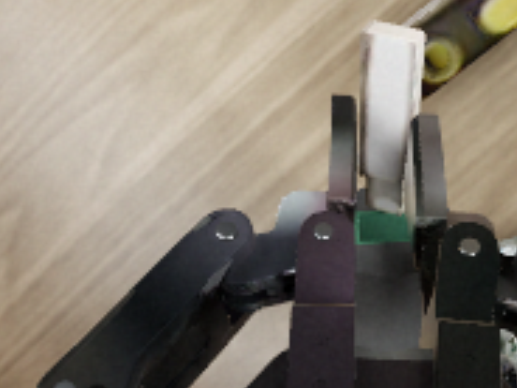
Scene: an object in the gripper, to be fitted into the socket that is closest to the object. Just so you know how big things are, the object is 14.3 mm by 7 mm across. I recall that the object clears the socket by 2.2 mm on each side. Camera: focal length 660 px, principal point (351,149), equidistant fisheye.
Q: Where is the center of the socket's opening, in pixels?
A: (390,226)
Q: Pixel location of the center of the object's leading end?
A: (385,206)
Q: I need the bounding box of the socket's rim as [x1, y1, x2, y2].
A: [358, 212, 423, 241]
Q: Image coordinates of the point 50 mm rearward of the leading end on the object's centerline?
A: (393,59)
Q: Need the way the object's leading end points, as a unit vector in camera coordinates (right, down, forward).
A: [-0.01, 0.78, 0.63]
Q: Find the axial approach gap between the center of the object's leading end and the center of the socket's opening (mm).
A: 8.0 mm
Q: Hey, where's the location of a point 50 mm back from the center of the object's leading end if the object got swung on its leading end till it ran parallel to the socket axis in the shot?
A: (385,57)
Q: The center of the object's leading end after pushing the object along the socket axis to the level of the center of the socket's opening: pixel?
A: (385,226)
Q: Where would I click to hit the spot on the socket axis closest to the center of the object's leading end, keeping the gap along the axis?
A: (390,207)
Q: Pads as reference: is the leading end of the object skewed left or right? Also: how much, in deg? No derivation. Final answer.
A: 0°
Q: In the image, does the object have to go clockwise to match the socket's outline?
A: No.
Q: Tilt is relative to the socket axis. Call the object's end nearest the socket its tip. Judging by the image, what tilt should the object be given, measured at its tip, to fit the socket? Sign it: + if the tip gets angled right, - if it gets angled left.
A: 2°
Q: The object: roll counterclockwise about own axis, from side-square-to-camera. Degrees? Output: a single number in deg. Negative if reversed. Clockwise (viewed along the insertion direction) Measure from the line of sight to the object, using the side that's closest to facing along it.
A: -19
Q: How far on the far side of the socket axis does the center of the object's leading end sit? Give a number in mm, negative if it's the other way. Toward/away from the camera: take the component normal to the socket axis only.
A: 0.1
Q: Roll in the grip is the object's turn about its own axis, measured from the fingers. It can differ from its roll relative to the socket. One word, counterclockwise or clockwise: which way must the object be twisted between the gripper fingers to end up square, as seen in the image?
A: counterclockwise
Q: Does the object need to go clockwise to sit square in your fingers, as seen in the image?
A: No
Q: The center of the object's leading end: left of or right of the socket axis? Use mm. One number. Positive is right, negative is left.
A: -1.5
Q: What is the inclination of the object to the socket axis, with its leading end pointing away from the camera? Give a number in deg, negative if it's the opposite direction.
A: 1
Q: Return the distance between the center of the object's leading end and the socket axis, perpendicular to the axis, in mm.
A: 1.5 mm
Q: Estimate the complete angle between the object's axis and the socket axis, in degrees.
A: 2°
